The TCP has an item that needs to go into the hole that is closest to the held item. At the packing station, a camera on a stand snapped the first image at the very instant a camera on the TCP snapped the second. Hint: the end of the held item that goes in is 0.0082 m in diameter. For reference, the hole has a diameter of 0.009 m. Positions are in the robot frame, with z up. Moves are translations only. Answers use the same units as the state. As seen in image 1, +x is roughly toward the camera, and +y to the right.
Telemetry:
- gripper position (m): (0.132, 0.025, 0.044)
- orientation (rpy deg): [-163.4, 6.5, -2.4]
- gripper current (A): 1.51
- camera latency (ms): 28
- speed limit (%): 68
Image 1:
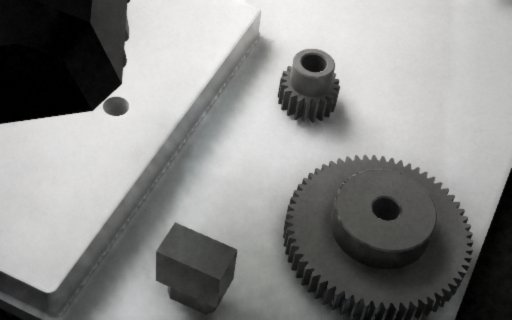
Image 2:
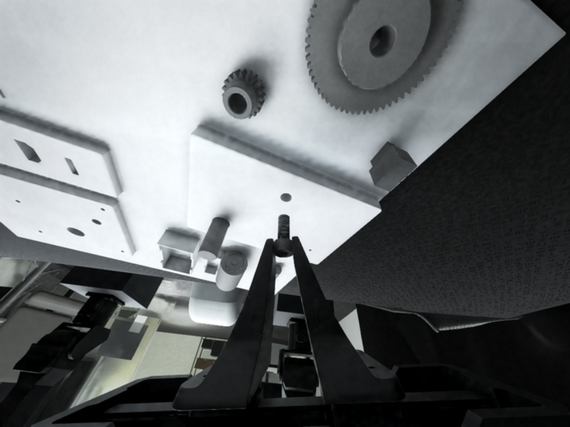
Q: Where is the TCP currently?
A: (0.132, 0.025, 0.044)
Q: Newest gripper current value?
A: 1.51 A
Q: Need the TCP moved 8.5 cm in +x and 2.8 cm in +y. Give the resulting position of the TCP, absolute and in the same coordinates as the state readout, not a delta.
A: (0.217, 0.053, 0.044)
